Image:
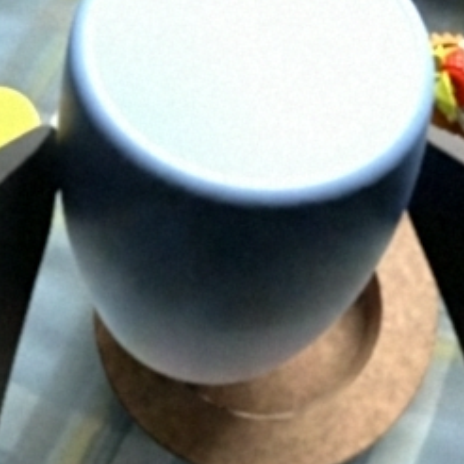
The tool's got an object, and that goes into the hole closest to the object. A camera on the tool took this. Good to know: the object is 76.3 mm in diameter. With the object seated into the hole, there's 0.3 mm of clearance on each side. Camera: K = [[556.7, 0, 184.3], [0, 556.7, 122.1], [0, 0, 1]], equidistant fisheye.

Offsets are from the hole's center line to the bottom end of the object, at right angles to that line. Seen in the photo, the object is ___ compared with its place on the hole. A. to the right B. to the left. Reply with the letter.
B
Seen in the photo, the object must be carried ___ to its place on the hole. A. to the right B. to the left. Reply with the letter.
A
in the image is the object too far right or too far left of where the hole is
too far left
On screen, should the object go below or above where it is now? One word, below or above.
below
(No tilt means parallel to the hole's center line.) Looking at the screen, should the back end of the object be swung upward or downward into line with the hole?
downward
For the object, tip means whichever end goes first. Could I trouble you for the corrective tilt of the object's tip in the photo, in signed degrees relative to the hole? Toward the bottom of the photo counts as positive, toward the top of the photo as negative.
-4.4°
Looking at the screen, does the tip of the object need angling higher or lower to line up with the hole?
Higher
